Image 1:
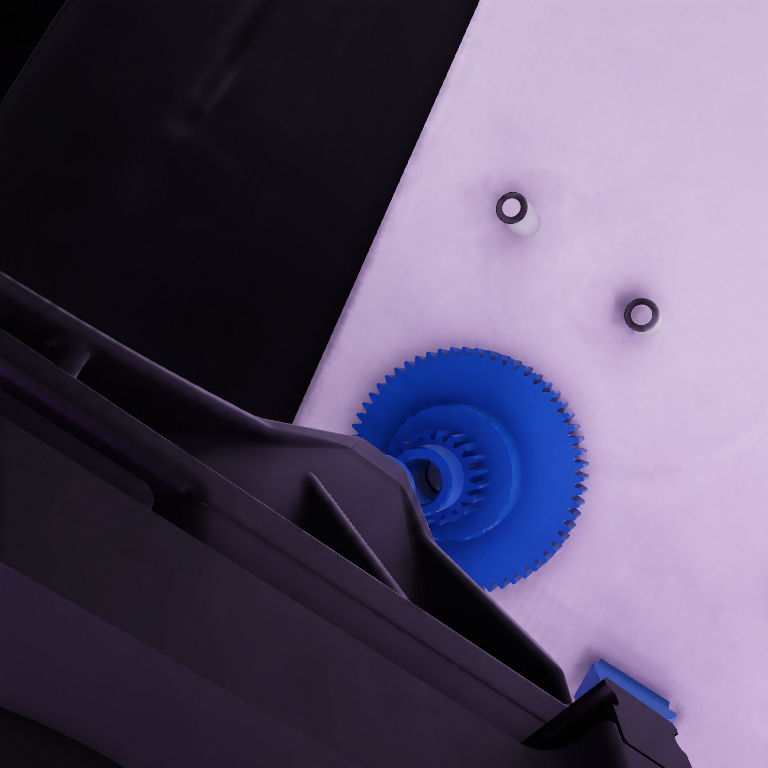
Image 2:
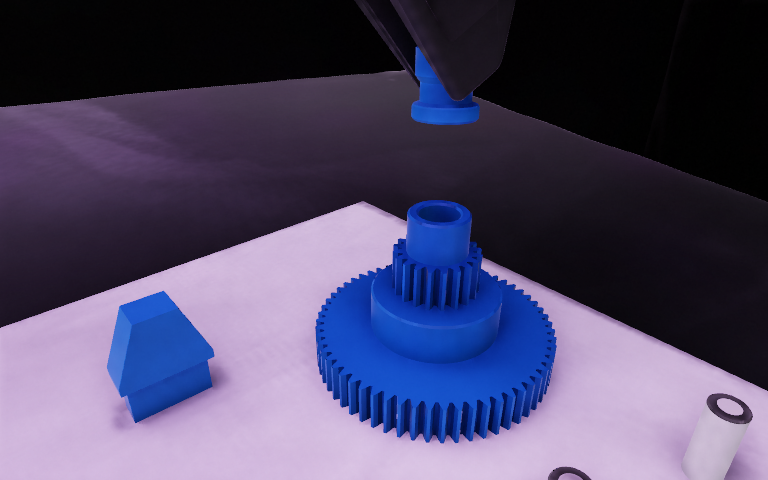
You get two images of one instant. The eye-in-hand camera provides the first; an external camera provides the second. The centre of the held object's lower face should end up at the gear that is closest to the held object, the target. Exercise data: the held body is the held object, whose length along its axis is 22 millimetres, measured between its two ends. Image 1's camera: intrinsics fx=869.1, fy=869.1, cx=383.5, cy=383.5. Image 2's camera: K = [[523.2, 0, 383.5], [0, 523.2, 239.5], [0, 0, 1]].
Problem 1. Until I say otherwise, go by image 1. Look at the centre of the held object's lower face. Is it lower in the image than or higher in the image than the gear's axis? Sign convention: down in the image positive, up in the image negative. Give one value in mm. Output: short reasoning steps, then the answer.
Leading end at (382, 491), gear at (418, 481)
Gap along the axis ≈ 22.2 mm
Pushed straight on, it lands at (418, 482)
Its miss has a component of 0.7 px down in the image
Scale that way ≈ 4.6 px/mm
Offset = 0.7 / 4.6 = 0.2 mm
=> +0.2

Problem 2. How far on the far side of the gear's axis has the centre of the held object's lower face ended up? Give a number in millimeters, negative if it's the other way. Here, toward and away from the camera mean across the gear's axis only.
-0.1

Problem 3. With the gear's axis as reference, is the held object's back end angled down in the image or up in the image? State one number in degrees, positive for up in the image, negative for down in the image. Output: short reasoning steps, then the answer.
Leading end at (382, 491)
10 mm back along its center line: (359, 497)
If it were straight, that would be at (363, 495)
The difference has a component of 0.7 px down in the image
At about 5.46 px/mm, that's 0.7 / 5.46 = 0.1 mm
Its back end leans asin(0.1 / 10) = 1° that way, so its leading end points up in the image
=> -1

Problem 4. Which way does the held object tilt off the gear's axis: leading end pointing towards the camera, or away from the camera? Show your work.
Leading end at (382, 491)
10 mm back along its center line: (359, 497)
If it were straight, that would be at (363, 495)
The difference has a component of 4.8 px away from the camera
At about 5.01 px/mm, that's 4.8 / 5.01 = 1.0 mm
Its back end leans asin(1.0 / 10) = 6° that way, so its leading end points towards the camera
=> Towards
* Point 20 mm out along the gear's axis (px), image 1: (386, 489)
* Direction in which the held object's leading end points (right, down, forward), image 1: [0.43, -0.01, 0.90]
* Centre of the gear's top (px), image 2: (439, 212)
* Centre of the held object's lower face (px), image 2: (444, 119)
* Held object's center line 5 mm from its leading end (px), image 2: (445, 95)
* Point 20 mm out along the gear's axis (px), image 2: (444, 129)
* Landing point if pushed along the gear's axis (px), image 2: (438, 212)

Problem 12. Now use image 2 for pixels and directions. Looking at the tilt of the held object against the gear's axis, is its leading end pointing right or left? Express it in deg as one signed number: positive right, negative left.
+1
